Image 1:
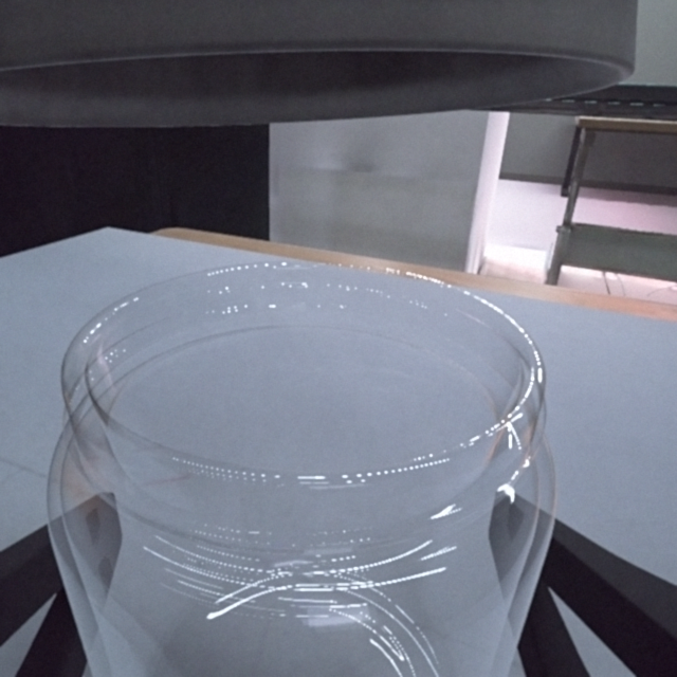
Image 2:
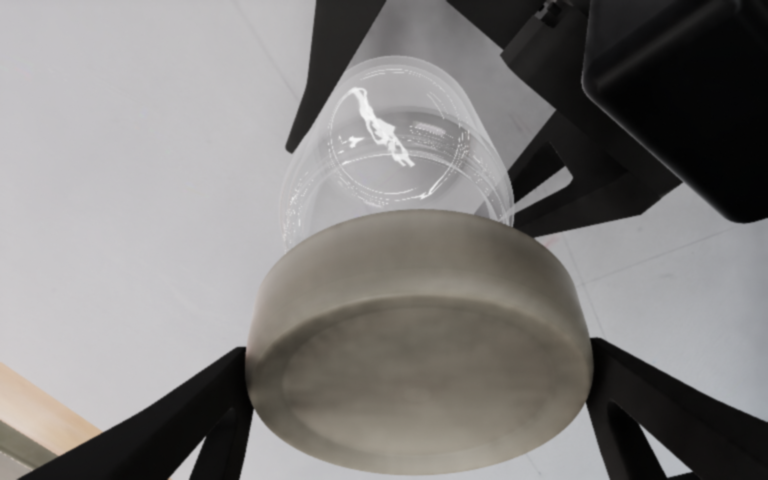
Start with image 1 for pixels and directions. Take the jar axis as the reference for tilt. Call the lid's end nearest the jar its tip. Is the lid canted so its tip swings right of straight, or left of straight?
Right
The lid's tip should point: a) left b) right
a
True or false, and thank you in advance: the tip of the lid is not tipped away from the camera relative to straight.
True
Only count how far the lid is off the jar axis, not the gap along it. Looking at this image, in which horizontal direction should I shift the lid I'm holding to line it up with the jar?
To the right.
